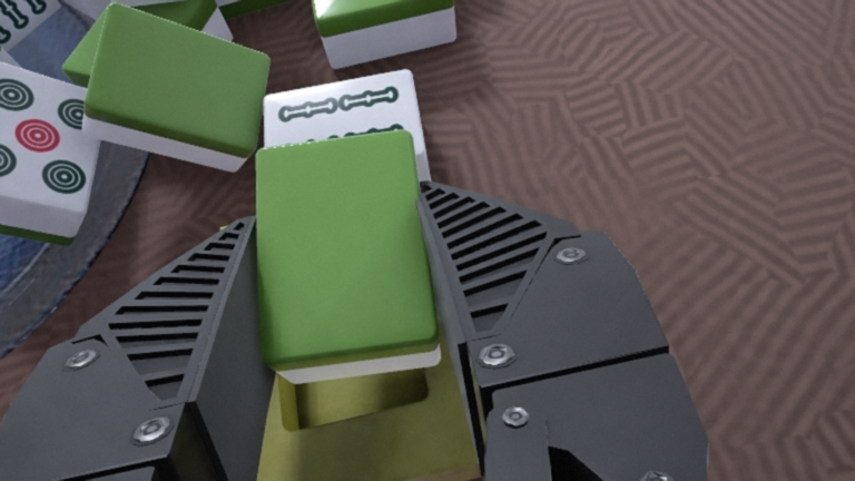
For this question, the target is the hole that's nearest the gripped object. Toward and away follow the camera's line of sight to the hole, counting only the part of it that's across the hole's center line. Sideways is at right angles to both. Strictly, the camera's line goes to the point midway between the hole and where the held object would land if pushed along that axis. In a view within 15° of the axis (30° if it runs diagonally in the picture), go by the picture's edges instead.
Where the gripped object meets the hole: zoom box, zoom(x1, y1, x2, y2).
zoom(140, 11, 610, 481)
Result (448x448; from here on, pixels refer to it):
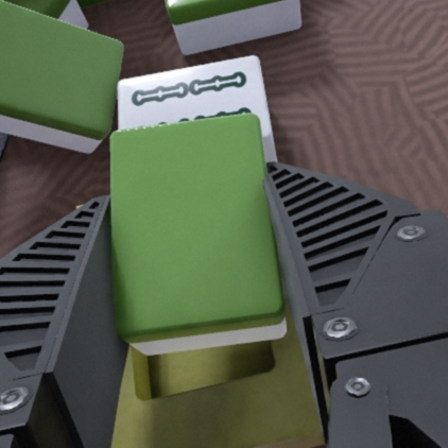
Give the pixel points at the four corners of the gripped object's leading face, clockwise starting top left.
x=136, y=176, x=264, y=160, x=287, y=338, x=142, y=357
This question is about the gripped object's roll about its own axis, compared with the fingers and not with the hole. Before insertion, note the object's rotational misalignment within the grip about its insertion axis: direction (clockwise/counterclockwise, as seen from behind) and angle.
Clockwise, 4.8°
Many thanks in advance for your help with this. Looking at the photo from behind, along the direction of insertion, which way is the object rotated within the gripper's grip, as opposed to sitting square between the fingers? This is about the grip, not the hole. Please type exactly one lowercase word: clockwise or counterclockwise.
clockwise
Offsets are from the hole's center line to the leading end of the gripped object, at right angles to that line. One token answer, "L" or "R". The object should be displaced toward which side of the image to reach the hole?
L
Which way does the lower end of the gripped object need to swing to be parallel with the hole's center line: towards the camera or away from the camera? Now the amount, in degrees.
Towards, 5.6 degrees
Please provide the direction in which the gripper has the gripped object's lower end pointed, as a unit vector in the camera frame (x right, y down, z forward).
[0.04, 0.39, 0.92]
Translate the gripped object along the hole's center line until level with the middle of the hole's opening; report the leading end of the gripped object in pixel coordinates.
x=216, y=271
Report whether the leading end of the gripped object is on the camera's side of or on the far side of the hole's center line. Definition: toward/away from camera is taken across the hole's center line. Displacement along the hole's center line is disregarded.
Far side
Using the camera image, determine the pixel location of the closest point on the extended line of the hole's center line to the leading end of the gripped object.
x=181, y=277
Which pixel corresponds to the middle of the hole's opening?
x=192, y=294
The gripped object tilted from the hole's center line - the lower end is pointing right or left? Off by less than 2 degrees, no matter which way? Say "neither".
neither
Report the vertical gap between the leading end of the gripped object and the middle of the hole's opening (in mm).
12.9 mm
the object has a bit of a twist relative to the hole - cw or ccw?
cw
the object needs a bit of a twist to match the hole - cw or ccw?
ccw
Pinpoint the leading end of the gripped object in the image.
x=207, y=252
